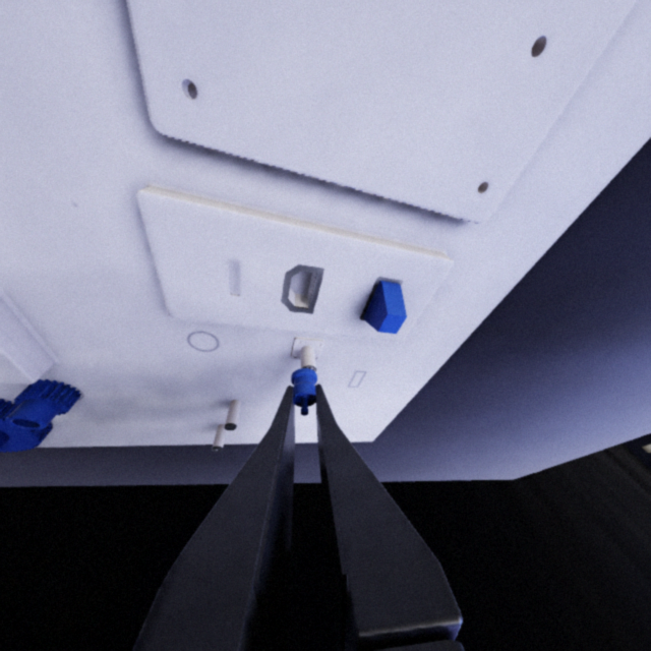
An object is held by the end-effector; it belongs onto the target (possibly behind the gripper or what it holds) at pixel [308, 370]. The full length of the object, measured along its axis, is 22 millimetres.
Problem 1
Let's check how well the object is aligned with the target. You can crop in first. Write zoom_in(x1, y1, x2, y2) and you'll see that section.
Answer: zoom_in(250, 330, 360, 440)
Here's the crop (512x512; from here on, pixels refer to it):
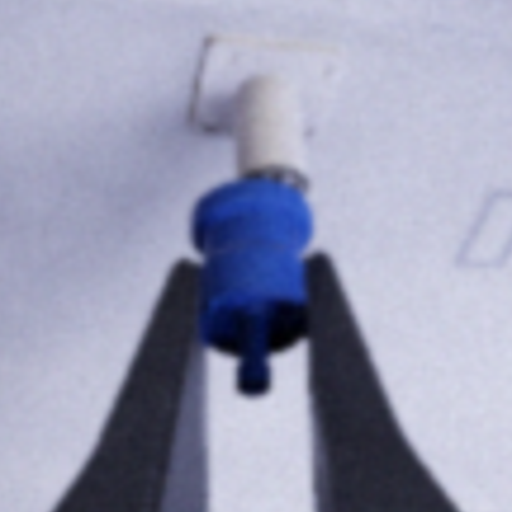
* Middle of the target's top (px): [272, 191]
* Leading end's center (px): [252, 214]
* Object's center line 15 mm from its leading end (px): [253, 330]
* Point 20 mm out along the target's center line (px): [282, 349]
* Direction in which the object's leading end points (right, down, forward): [-0.08, -0.64, 0.76]
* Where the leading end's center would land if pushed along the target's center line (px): [251, 201]
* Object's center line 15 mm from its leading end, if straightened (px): [257, 331]
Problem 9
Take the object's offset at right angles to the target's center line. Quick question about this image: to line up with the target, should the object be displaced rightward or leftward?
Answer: It should be displaced rightward.
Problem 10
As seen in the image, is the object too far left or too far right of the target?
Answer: Too far left
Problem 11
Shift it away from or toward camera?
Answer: Toward
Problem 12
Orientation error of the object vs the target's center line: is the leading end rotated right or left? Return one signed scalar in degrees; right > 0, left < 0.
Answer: +2
